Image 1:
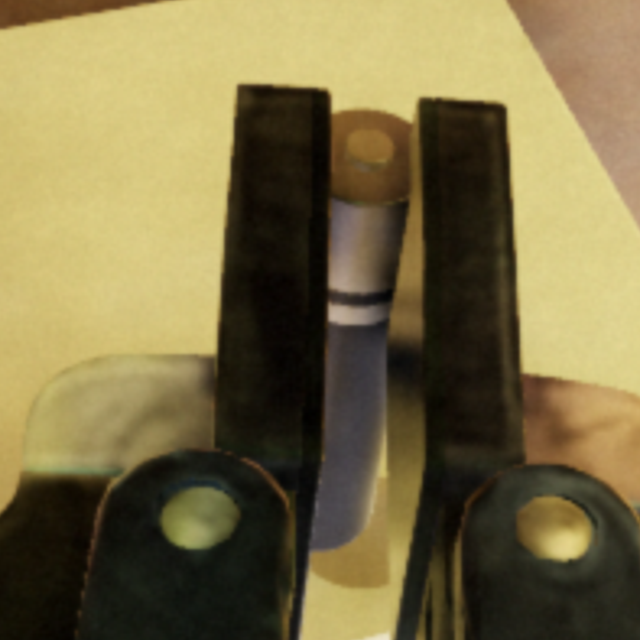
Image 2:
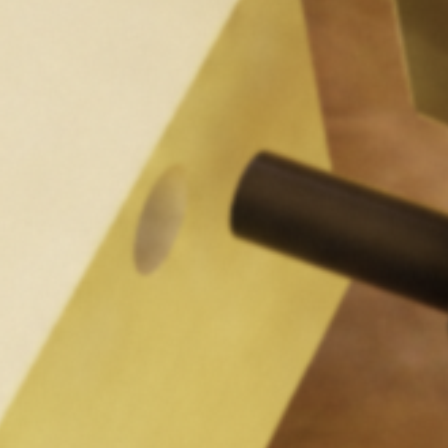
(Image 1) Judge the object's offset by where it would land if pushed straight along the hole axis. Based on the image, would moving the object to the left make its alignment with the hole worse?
Yes

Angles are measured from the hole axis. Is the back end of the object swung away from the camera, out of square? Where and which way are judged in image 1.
Yes

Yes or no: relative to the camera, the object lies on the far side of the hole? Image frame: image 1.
No

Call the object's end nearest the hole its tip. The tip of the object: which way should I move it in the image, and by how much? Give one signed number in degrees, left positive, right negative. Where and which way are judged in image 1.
2°
